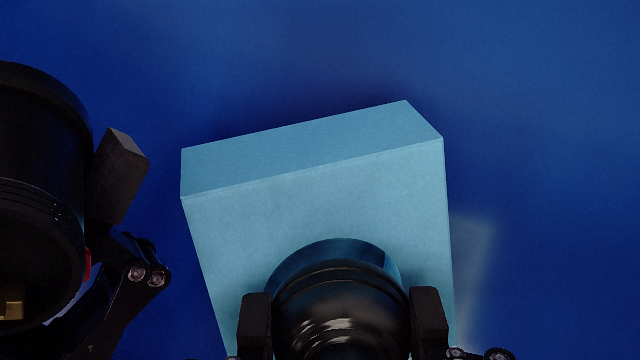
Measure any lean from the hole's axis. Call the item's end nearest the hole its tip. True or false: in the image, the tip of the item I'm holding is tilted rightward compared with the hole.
True
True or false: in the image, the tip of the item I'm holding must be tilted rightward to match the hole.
False
